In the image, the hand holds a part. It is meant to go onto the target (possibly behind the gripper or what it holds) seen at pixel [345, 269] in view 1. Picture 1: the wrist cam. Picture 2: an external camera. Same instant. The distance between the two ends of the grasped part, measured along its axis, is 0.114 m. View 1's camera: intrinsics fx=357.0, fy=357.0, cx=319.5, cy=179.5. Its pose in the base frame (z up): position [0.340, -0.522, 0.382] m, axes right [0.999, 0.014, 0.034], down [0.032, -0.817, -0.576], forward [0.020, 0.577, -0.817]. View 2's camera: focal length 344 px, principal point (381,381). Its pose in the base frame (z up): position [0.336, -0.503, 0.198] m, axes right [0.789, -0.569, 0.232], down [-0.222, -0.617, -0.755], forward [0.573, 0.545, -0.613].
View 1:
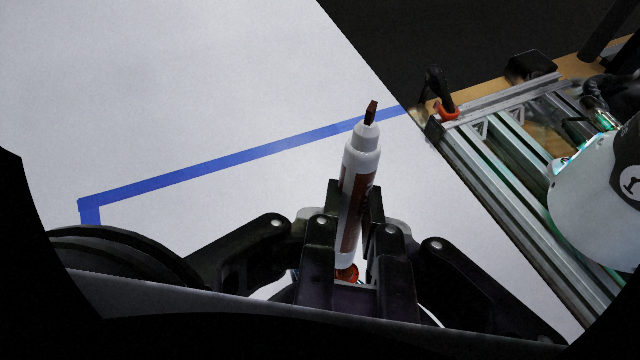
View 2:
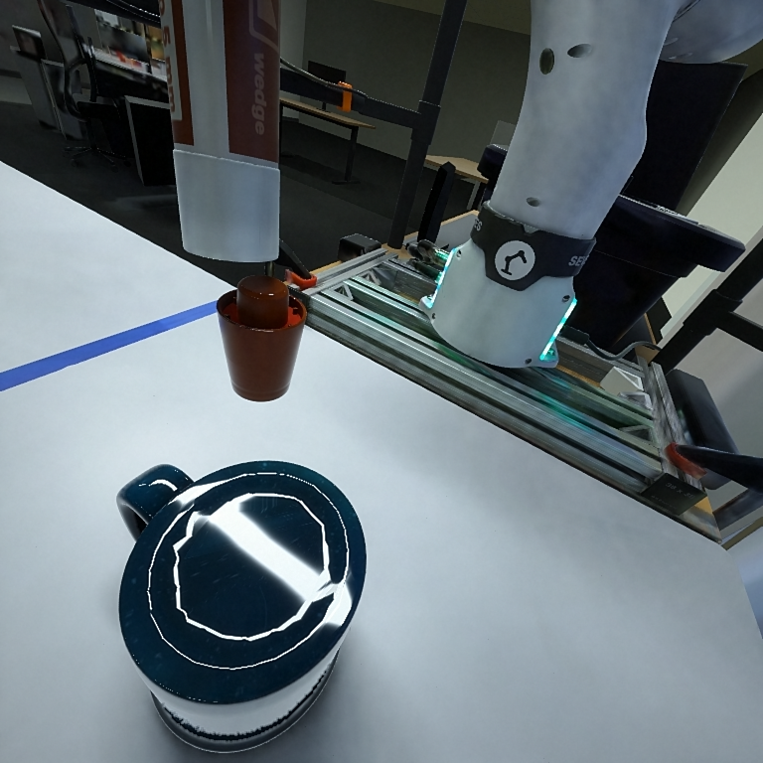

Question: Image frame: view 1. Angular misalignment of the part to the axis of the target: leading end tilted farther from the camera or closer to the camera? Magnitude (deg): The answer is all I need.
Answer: Closer, 11°
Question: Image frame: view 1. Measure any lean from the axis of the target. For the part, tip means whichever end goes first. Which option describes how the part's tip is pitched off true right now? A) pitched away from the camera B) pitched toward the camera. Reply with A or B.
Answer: B
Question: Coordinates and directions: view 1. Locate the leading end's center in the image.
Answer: (339,257)
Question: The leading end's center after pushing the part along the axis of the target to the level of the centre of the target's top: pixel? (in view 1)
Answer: (339,259)
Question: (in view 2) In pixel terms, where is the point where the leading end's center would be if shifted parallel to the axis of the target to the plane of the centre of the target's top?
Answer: (233,270)
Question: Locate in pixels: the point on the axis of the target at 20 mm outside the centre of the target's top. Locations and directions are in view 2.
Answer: (266,178)
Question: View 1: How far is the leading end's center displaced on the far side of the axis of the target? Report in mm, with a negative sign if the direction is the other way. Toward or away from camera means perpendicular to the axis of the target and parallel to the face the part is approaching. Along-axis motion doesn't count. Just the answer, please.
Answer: 5.7
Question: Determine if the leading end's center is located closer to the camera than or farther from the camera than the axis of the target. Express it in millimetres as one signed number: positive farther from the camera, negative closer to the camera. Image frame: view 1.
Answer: 5.7
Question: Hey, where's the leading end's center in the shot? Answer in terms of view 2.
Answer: (233,252)
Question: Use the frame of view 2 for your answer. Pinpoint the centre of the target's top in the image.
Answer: (263,284)
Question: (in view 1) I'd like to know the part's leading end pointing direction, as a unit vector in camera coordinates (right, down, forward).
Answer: [-0.08, 0.72, 0.69]
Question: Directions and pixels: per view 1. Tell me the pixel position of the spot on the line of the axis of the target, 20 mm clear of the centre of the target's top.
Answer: (348,257)
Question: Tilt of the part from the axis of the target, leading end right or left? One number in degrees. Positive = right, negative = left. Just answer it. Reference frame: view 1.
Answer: 0
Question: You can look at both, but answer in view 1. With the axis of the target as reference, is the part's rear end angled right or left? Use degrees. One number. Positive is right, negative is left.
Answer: 0
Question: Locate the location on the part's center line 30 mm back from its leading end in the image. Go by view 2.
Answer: (225,65)
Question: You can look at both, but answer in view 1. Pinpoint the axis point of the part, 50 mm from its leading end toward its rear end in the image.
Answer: (350,204)
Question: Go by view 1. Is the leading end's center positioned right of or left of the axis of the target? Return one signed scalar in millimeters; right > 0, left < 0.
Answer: -5.4
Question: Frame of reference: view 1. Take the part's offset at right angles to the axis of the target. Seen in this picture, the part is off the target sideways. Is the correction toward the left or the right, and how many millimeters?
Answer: Toward the right, 5.4 mm
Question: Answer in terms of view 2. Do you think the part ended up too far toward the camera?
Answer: No
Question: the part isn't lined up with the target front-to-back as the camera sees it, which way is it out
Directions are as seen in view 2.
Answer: back, away from the camera
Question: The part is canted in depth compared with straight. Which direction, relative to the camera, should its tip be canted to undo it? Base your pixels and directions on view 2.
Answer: Away from the camera
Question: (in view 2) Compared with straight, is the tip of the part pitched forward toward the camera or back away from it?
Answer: The tip is pitched forward toward the camera.
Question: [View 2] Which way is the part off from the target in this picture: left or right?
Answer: left
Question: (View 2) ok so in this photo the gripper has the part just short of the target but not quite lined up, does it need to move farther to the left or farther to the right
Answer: farther to the right
